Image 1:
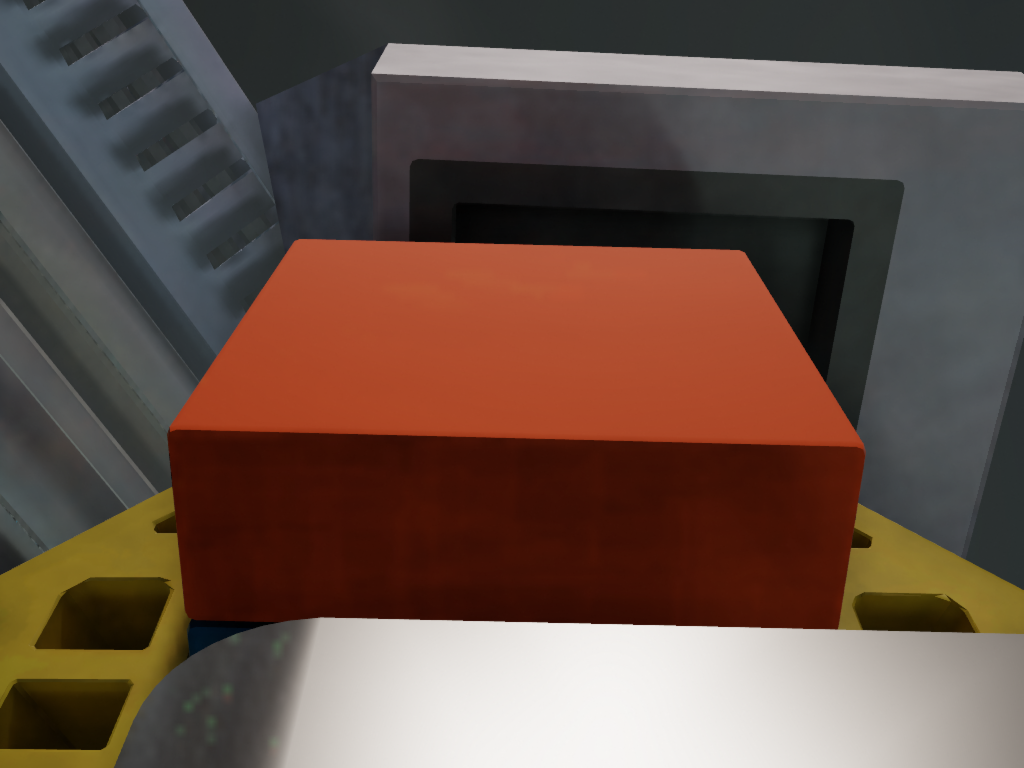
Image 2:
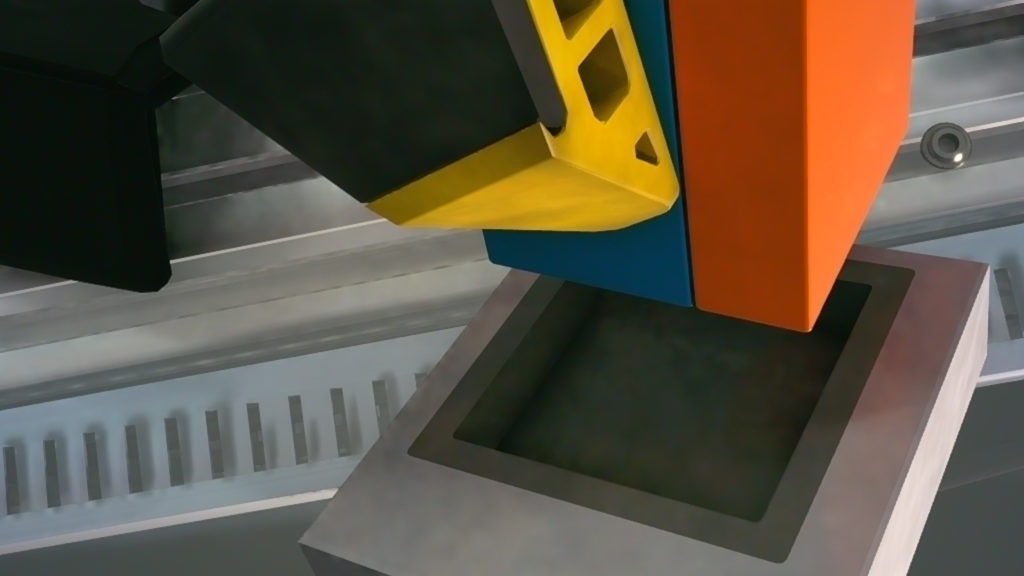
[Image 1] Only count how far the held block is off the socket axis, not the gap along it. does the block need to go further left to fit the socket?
no
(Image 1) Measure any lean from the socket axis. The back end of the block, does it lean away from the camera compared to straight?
No
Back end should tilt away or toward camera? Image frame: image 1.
away
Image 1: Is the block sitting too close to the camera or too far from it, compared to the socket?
Too close
